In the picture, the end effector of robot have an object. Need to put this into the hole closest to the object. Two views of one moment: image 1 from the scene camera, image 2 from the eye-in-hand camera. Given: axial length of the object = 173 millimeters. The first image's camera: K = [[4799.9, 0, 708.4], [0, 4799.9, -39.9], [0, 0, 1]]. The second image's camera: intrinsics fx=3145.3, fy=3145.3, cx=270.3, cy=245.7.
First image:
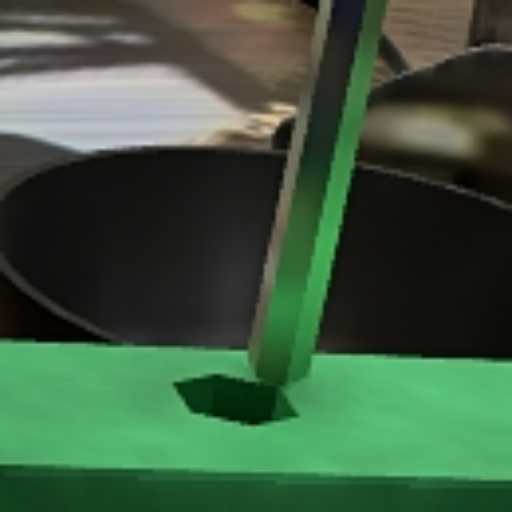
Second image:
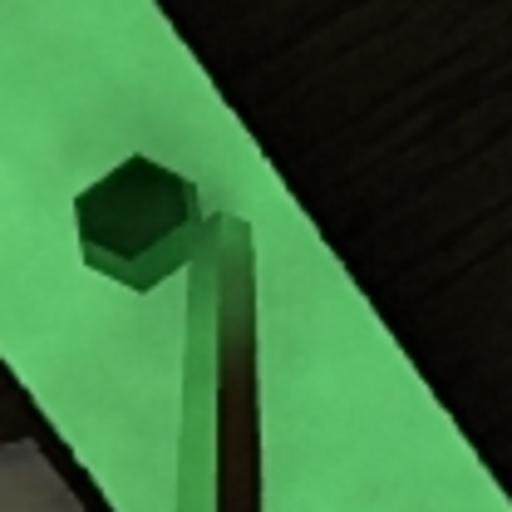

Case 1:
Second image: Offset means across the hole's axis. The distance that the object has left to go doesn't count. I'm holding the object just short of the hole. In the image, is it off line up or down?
down

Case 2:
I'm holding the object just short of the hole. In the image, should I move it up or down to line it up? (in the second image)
up

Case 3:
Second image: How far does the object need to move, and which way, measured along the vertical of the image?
1.2 mm toward the top

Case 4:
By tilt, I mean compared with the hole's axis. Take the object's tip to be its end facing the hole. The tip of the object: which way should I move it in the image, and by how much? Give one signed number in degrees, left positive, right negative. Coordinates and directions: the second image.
4°

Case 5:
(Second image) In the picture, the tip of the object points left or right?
right

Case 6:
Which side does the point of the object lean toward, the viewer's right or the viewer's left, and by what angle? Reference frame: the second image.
The viewer's right, 4°

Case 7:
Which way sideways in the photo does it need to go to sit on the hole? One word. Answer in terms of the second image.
left

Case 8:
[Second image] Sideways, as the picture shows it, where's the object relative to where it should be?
Too far right

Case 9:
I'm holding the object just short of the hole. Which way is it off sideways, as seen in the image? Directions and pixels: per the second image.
Right.
